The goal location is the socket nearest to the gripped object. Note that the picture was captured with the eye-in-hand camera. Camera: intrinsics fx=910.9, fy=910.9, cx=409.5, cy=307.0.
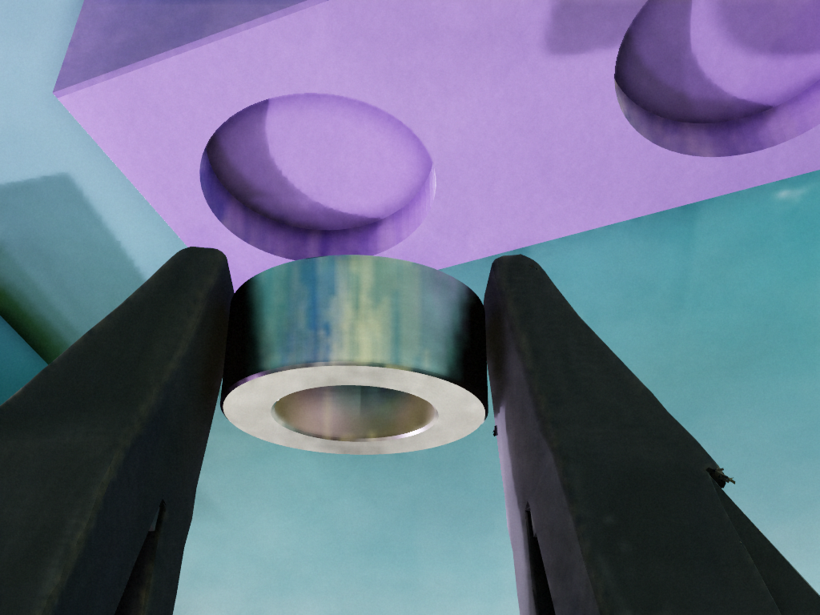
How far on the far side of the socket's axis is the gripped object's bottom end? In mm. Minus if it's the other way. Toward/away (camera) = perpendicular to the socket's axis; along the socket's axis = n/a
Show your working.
Leading end at (358, 315), socket at (318, 186)
Gap along the axis ≈ 28.5 mm
Pushed straight in, it lands at (362, 124)
Its miss has a component of 64.7 px nearer to the camera
Scale that way ≈ 6.06 px/mm
Offset = 64.7 / 6.06 = 10.7 mm
Answer: -10.7

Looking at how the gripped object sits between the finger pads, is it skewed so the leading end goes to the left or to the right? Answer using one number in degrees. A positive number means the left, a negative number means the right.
0

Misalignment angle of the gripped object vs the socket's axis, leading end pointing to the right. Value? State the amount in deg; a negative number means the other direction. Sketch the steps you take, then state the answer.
Leading end at (358, 315)
10 mm back along its center line: (355, 411)
If it were straight, that would be at (356, 401)
The difference has a component of 0.8 px to the left
At about 10.74 px/mm, that's 0.8 / 10.74 = 0.1 mm
Its rear end leans asin(0.1 / 10) = 1° that way, so its leading end points to the right
Answer: 1

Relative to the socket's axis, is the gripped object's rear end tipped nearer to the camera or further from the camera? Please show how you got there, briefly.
If it were straight, the gripped object would be seen about 53° from end-on
It's seen about 64° from end-on
Its rear end leans 64 - 53 = 11° further from the camera, so its leading end points nearer to the camera
Answer: Further
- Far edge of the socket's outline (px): (317, 263)
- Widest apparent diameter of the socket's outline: 236 px
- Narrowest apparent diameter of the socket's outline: 169 px
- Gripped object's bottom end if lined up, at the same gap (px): (307, 373)
